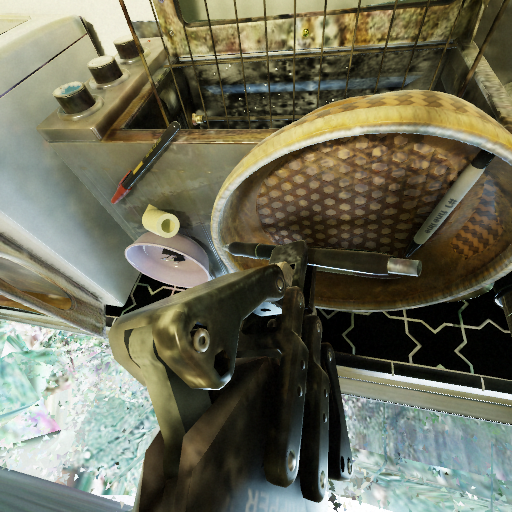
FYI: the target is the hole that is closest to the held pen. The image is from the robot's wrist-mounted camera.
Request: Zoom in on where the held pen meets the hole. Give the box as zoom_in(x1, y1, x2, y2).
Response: zoom_in(140, 170, 290, 320)
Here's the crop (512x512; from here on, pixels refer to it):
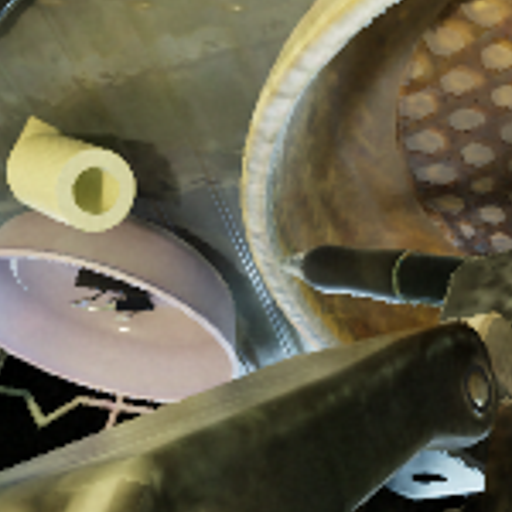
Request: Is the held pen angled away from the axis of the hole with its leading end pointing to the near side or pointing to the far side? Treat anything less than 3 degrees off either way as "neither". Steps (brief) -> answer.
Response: Leading end at (279, 262)
50 mm back along its center line: (420, 277)
If it were straight, that would be at (424, 318)
The difference has a component of 15.3 px to the near side
At about 3.22 px/mm, that's 15.3 / 3.22 = 4.8 mm
Its back end leans asin(4.8 / 50) = 6° that way, so its leading end points to the far side
Answer: far side
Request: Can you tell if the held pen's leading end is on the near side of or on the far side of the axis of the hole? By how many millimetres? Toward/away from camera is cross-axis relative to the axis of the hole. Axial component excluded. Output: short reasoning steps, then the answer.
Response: Leading end at (279, 262), hole at (96, 190)
Gap along the axis ≈ 99.9 mm
Pushed straight in, it lands at (95, 191)
Its miss has a component of 0.6 px to the near side
Scale that way ≈ 2.93 px/mm
Offset = 0.6 / 2.93 = 0.2 mm
Answer: near side, 0.2 mm
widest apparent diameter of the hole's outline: 49 px
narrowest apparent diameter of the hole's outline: 46 px
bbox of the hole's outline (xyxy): [72, 166, 119, 214]
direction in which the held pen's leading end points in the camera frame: [-0.67, -0.09, 0.74]
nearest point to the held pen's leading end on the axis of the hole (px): (280, 261)
